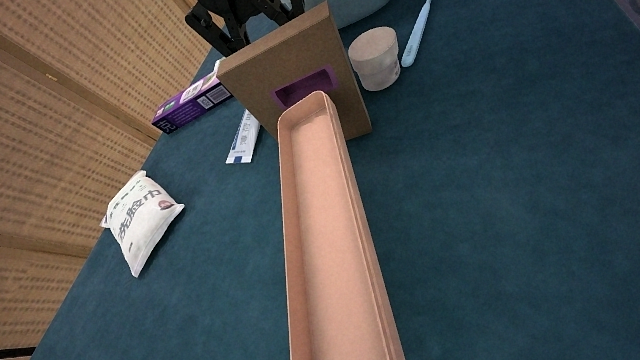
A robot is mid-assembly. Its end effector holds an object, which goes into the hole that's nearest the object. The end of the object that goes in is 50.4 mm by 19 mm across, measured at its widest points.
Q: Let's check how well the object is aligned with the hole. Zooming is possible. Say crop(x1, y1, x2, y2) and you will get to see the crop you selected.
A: crop(150, 0, 470, 320)
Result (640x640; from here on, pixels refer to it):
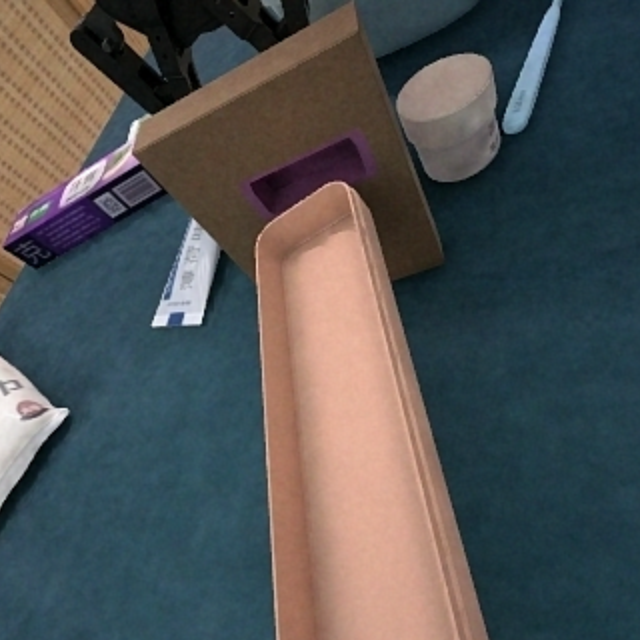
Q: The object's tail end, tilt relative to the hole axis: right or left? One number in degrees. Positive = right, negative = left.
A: +5
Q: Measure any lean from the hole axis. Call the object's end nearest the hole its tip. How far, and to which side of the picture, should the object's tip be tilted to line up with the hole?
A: 5° to the right
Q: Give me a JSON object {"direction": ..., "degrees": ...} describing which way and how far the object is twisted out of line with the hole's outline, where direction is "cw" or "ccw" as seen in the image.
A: {"direction": "ccw", "degrees": 8}
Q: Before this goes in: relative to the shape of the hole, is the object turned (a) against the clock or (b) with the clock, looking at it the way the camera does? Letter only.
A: a
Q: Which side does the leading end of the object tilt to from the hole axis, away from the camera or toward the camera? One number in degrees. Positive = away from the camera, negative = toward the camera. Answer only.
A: +2
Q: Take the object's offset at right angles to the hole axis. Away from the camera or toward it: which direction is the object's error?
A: Away from the camera.
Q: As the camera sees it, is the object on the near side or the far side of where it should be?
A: the far side
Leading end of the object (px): [309, 215]
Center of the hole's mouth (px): [308, 179]
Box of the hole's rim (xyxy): [247, 135, 369, 215]
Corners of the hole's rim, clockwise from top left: [247, 184], [351, 135], [369, 174], [271, 215]
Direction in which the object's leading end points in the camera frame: [-0.14, -0.83, 0.54]
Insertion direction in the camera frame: [-0.05, -0.85, 0.52]
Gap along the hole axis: 18.8 mm
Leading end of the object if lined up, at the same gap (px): [308, 207]
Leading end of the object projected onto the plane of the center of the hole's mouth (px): [309, 187]
